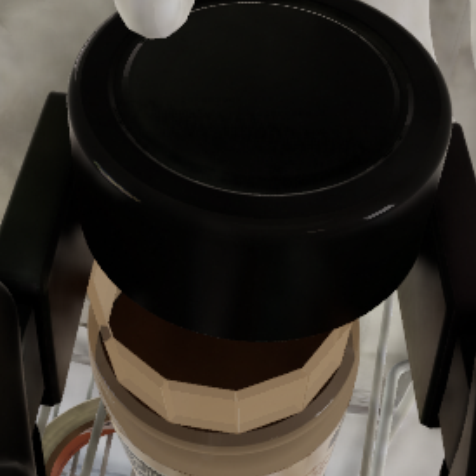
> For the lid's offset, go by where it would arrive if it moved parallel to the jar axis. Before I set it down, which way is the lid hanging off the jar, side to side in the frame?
Right
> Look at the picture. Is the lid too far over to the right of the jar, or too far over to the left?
right
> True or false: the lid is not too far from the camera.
False
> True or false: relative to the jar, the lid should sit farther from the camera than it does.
False
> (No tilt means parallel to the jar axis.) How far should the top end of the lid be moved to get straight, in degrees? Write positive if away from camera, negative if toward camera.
-10°
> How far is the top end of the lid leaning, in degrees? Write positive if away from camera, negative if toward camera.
+10°
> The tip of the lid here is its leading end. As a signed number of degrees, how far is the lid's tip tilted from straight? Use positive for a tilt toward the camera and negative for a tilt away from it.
+10°
